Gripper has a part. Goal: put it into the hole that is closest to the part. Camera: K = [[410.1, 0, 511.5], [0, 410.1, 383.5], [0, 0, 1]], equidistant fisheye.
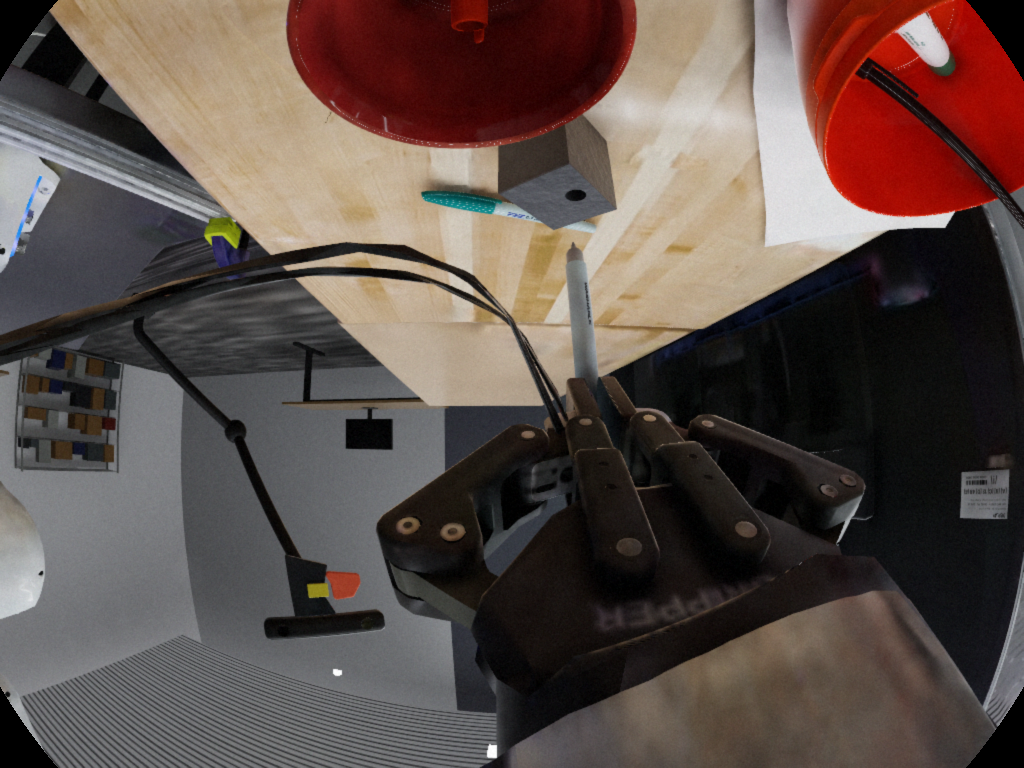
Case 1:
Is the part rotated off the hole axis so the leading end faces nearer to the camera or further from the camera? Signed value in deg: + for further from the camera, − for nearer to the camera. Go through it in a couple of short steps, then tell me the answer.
If it were straight, the part would be seen about 63° from end-on
It's seen about 53° from end-on
Its tail end leans 63 - 53 = 10° nearer to the camera, so its leading end points further from the camera
Answer: 10
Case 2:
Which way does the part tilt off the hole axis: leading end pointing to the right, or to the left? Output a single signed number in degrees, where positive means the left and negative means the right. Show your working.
Leading end at (573, 242)
50 mm back along its center line: (582, 331)
If it were straight, that would be at (578, 338)
The difference has a component of 4.3 px to the right
At about 2.18 px/mm, that's 4.3 / 2.18 = 2.0 mm
Its tail end leans asin(2.0 / 50) = 2° that way, so its leading end points to the left
Answer: 2
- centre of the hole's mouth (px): (575, 195)
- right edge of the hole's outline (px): (586, 194)
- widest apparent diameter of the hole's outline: 21 px
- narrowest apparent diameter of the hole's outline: 11 px
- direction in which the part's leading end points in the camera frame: [-0.02, -0.95, 0.31]
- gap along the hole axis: 27.1 mm
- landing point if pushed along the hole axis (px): (569, 198)
